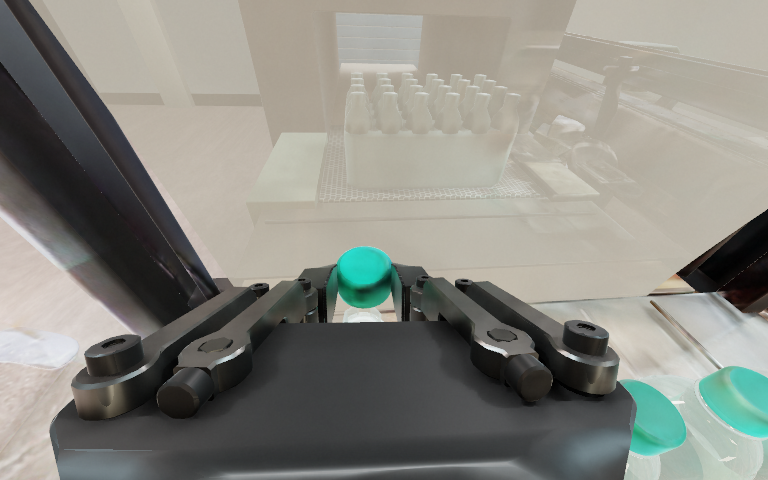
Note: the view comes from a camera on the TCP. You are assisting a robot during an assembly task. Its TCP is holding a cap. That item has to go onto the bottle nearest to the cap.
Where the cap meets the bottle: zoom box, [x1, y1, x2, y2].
[300, 220, 430, 350]
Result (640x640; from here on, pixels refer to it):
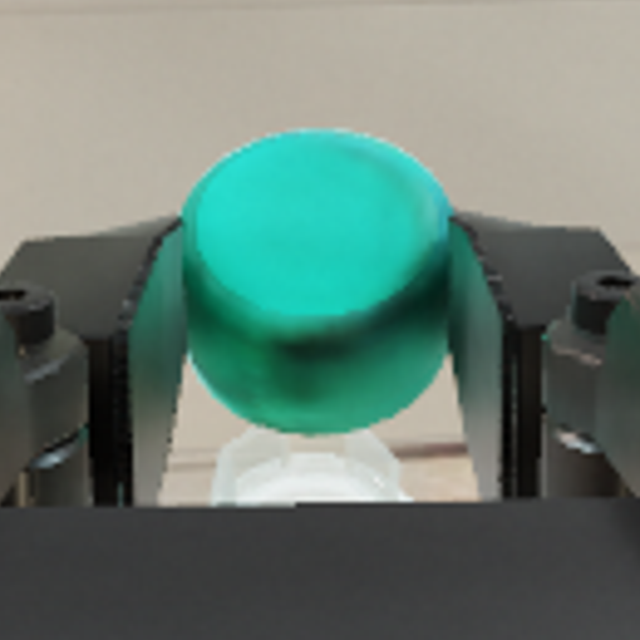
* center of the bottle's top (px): [305, 488]
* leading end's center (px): [318, 322]
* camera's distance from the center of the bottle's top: 18.0 cm
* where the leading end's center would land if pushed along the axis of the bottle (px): [322, 469]
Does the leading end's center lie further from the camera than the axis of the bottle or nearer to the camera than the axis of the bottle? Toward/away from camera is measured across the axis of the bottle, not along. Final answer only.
further
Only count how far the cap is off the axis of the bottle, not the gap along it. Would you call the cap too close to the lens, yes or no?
No
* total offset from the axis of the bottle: 3.5 mm
